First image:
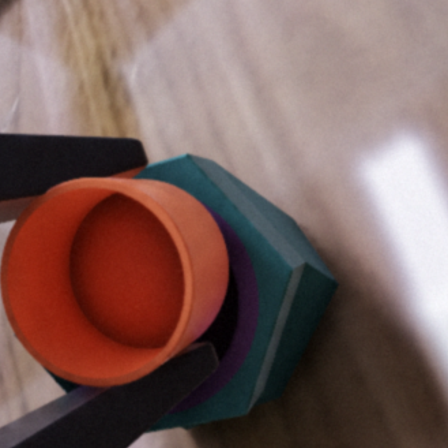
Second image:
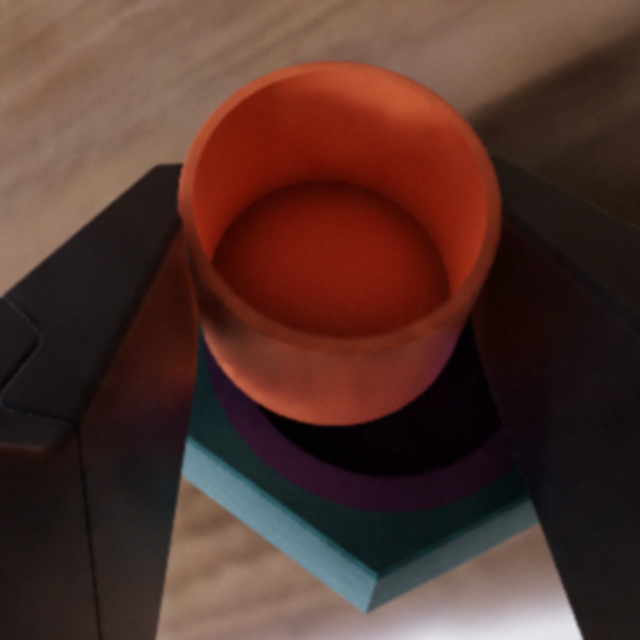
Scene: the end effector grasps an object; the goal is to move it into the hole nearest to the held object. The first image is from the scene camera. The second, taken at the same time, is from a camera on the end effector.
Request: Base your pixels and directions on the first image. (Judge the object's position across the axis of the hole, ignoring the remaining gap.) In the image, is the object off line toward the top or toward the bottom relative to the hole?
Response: Toward the top
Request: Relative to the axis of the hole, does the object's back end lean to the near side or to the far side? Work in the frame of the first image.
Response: far side
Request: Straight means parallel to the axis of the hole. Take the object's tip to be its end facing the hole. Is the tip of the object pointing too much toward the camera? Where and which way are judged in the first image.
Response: Yes
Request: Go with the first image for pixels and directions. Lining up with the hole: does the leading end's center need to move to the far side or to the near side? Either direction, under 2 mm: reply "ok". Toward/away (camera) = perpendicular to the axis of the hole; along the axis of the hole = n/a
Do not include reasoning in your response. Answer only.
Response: far side
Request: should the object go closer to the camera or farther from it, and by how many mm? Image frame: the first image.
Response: farther from the camera, 2 mm
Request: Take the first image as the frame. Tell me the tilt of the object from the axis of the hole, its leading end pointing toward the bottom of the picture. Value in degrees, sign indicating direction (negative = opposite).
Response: -1
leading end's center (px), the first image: (146, 269)
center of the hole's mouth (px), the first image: (144, 304)
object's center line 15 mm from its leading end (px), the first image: (116, 278)
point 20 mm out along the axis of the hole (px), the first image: (108, 318)
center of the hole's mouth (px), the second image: (378, 322)
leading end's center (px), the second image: (327, 294)
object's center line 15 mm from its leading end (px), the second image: (333, 238)
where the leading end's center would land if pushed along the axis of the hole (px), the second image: (326, 300)
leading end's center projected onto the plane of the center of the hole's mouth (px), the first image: (148, 268)
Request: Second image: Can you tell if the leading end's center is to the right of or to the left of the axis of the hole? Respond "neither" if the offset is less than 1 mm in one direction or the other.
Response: left
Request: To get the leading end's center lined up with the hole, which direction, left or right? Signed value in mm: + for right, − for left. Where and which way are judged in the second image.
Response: 6
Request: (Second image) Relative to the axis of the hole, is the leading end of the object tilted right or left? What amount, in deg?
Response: 1 deg left
